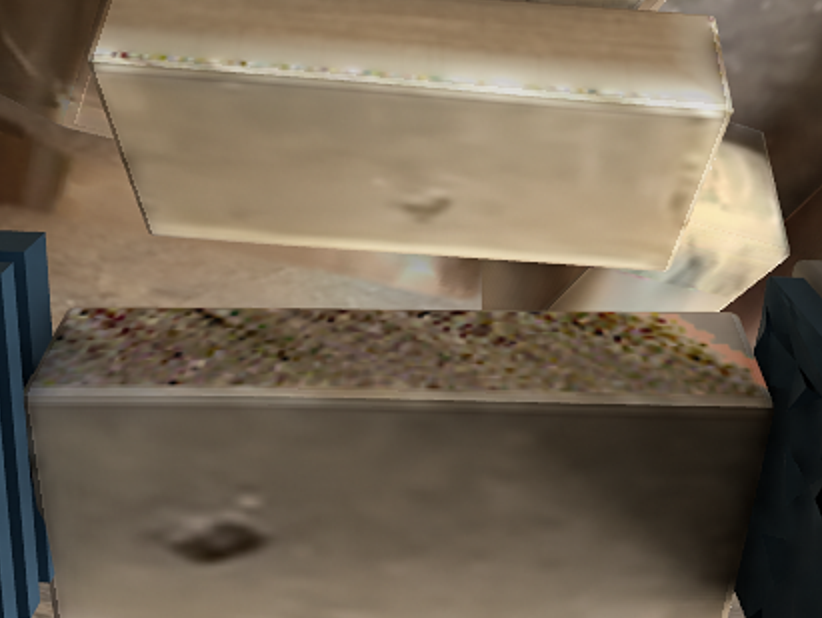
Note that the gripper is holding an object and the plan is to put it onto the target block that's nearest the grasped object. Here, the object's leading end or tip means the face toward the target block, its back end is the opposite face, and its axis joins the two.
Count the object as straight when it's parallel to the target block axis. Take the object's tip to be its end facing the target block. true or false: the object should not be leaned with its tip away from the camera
true

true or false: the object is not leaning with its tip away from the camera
false

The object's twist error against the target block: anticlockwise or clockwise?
The twist error is anticlockwise.

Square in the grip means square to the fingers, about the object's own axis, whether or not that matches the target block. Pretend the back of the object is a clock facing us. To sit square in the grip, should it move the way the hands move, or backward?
It should move the way the hands move, 1.6°.

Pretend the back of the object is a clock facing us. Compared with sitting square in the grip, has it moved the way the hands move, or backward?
It has moved backward, 1.6°.
